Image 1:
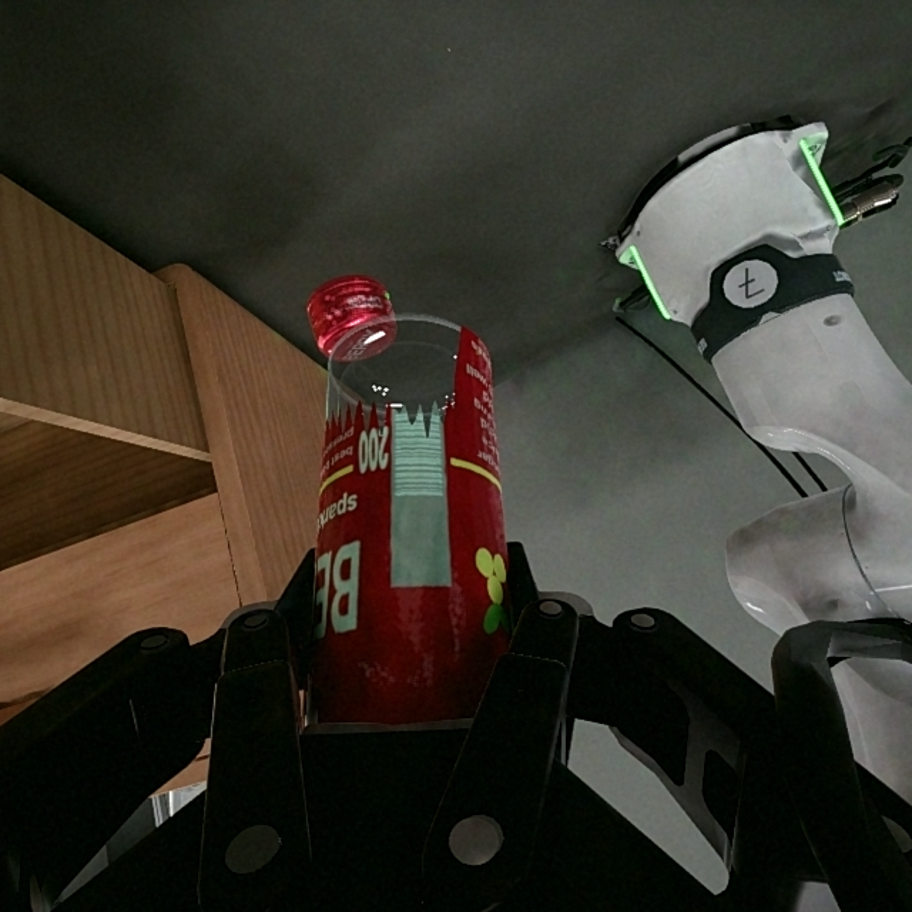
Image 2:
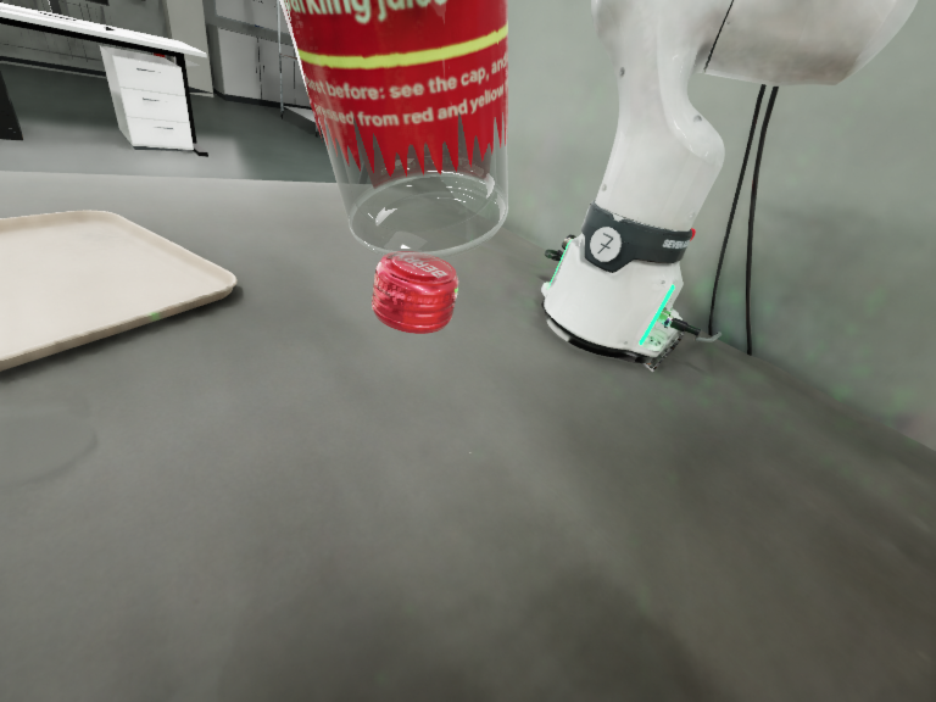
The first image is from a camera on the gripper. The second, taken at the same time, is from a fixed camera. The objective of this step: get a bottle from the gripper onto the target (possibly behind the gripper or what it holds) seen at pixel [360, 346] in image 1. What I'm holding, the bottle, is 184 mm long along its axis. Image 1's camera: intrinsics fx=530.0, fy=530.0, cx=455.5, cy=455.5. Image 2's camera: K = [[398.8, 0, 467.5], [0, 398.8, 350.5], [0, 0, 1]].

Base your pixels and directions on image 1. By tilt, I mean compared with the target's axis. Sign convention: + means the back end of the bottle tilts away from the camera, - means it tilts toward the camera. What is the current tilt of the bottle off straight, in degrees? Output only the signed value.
-17

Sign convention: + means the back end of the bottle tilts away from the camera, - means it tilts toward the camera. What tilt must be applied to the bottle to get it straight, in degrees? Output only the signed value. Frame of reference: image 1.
+17

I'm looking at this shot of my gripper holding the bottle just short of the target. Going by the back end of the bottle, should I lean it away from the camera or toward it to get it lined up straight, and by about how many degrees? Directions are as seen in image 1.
Away from the camera, 17°

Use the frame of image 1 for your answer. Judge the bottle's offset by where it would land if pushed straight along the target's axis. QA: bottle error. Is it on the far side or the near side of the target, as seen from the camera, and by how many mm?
Far side, 2 mm

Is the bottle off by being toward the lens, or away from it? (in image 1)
Away from the lens, 2 mm.

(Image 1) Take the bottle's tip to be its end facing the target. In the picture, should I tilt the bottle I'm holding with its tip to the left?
Yes

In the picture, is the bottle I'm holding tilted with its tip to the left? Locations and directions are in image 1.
No

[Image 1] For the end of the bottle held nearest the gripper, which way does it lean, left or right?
left

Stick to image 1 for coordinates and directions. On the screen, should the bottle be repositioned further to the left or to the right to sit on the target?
It should be repositioned further to the left.
